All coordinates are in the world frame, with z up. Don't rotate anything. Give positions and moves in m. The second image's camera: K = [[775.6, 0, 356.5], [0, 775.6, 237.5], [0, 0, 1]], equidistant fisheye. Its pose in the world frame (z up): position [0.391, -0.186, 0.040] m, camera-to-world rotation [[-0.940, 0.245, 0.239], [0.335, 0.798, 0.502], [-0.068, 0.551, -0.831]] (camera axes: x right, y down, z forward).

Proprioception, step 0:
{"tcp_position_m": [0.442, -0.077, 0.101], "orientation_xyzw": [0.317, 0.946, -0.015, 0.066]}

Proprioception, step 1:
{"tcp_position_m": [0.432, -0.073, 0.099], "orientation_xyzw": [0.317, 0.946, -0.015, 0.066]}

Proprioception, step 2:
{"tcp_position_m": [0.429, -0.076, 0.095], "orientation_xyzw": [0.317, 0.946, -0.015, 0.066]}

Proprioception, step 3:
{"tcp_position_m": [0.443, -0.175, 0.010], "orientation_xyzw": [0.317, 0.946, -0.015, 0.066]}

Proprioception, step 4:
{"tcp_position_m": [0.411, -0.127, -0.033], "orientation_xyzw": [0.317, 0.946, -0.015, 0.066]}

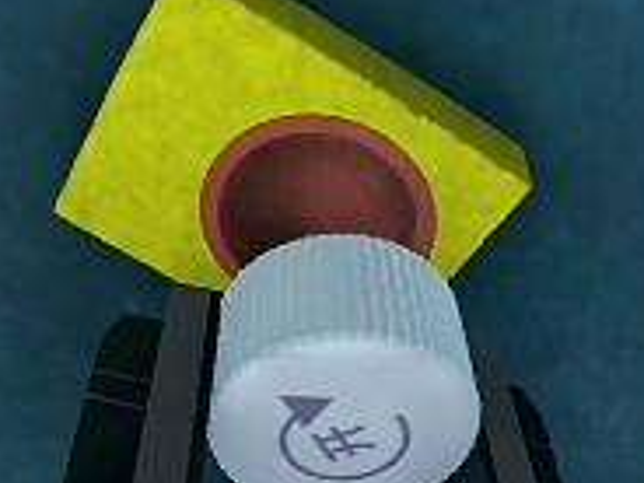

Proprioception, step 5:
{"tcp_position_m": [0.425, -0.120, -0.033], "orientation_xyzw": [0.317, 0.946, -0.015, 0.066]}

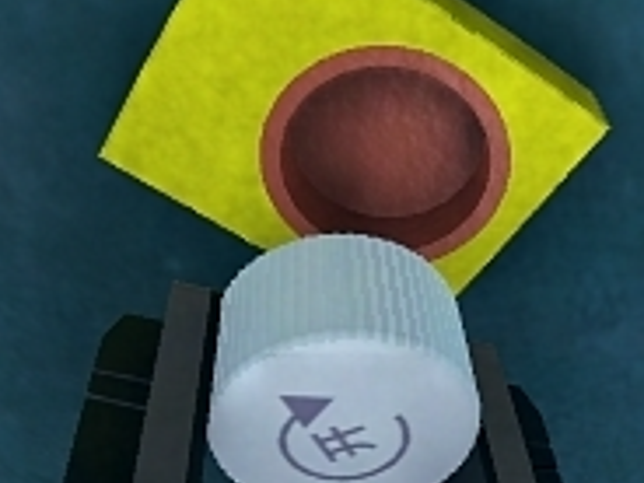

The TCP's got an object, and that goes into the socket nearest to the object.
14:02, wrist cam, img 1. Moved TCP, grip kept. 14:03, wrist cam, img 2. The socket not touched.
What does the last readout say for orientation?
[0.317, 0.946, -0.015, 0.066]
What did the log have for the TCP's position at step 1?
[0.432, -0.073, 0.099]
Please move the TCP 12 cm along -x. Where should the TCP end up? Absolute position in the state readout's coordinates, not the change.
[0.305, -0.120, -0.033]
